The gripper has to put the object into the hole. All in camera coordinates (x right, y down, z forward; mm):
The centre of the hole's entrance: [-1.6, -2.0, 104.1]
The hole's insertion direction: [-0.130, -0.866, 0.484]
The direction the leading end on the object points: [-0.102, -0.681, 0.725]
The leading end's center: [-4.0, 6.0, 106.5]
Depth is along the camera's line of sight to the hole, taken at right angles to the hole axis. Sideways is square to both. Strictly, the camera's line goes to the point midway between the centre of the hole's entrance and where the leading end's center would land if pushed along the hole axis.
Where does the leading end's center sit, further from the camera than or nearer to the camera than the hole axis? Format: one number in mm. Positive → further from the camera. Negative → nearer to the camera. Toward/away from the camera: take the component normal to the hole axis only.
5.8
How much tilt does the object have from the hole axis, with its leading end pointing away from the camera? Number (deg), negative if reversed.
18
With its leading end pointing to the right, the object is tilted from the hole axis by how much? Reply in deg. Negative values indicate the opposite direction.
1
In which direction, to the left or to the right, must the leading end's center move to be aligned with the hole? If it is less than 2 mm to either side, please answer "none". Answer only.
Right
